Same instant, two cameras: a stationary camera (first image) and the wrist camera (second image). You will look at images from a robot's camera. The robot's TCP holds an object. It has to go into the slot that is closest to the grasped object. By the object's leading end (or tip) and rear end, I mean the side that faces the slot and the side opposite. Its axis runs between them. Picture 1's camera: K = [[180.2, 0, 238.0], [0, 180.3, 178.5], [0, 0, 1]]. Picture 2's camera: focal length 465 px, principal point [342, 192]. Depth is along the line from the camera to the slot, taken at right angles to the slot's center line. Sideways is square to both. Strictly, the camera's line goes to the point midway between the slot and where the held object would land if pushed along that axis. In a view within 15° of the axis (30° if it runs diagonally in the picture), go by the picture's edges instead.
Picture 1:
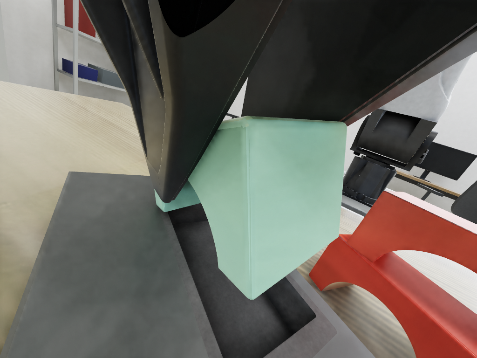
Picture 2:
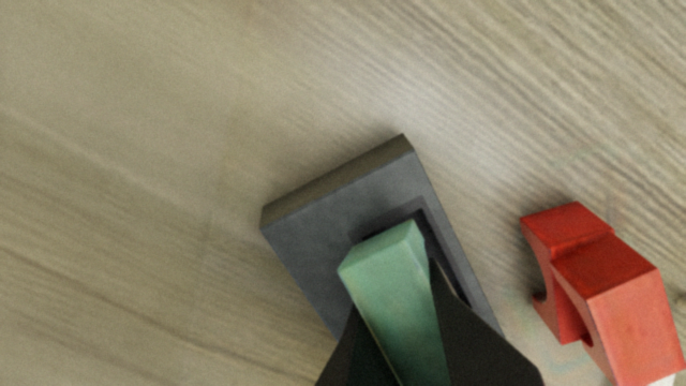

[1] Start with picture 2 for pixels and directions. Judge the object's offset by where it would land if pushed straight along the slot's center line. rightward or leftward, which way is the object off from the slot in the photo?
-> leftward

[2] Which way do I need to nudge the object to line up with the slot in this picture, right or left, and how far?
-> Right, 4 mm

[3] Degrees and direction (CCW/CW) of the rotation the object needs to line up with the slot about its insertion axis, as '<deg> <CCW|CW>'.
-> 3 CW

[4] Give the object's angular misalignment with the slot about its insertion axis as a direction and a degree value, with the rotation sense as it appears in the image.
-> anticlockwise 3 deg

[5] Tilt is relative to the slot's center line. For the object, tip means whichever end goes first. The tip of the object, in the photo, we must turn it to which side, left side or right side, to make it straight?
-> left

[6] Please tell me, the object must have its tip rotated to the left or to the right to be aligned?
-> To the left.

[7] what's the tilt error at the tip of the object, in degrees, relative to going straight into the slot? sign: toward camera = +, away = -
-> -18°

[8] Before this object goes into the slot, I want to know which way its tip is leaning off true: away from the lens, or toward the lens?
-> Away from the lens
